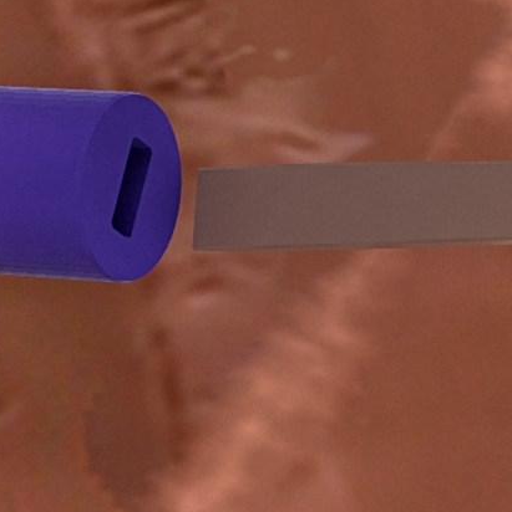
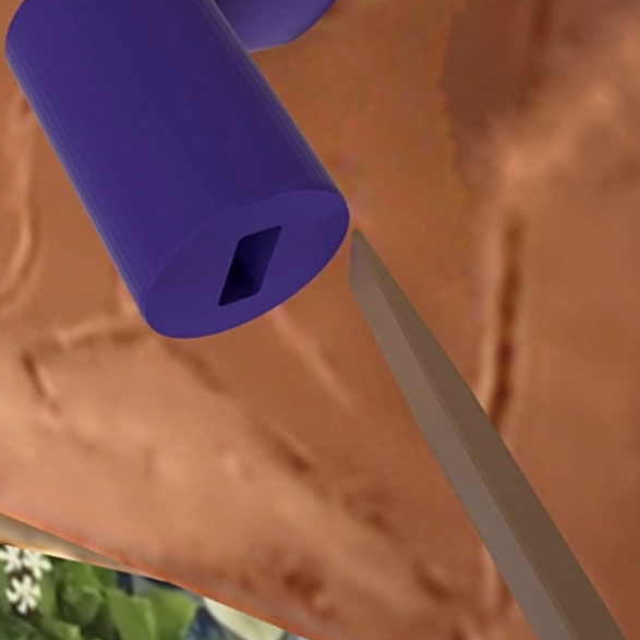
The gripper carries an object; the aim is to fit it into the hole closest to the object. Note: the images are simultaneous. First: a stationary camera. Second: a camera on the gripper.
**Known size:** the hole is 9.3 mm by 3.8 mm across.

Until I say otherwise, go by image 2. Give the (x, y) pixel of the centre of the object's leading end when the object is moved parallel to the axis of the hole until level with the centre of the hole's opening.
x=336, y=231
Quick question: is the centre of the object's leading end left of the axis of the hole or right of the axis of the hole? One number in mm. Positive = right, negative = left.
7.2
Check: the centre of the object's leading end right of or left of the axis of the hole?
Right
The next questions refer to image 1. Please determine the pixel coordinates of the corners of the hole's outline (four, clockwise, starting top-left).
x=133, y=134, x=153, y=149, x=129, y=240, x=110, y=226
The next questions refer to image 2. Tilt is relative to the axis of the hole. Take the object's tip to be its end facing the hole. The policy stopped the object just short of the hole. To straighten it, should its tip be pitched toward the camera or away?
Its tip should be pitched toward the camera.
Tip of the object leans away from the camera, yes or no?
Yes
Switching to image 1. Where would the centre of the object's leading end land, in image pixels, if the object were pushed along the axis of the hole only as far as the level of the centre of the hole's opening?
x=173, y=207
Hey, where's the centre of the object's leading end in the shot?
x=197, y=209
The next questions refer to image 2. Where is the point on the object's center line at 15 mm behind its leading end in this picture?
x=449, y=419
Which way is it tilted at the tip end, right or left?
right
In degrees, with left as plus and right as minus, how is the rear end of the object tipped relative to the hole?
+2.3°
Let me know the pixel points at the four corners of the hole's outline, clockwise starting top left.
x=239, y=237, x=283, y=223, x=258, y=293, x=216, y=307
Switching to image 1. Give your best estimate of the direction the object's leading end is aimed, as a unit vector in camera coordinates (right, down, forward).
[-0.76, 0.03, 0.65]
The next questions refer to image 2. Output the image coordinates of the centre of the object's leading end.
x=353, y=257
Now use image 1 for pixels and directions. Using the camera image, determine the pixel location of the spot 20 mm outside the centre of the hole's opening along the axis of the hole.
x=316, y=198
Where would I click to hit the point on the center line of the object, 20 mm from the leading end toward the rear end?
x=376, y=205
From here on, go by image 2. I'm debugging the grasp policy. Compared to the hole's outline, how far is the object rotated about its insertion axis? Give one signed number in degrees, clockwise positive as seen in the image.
-12.8°
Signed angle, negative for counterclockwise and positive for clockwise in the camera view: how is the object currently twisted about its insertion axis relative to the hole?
-12.8°
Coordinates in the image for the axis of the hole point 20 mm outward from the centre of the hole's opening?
x=384, y=492
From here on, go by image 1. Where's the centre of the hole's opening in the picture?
x=131, y=187
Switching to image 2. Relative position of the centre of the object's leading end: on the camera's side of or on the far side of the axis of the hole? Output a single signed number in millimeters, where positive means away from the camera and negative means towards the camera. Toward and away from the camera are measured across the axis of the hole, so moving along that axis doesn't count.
3.0
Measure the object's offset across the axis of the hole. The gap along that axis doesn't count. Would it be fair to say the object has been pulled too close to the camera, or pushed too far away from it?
pushed
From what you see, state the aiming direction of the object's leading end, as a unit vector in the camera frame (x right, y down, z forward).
[-0.39, -0.67, 0.63]
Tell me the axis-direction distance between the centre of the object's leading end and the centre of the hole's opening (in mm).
2.6
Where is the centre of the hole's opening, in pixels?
x=249, y=266
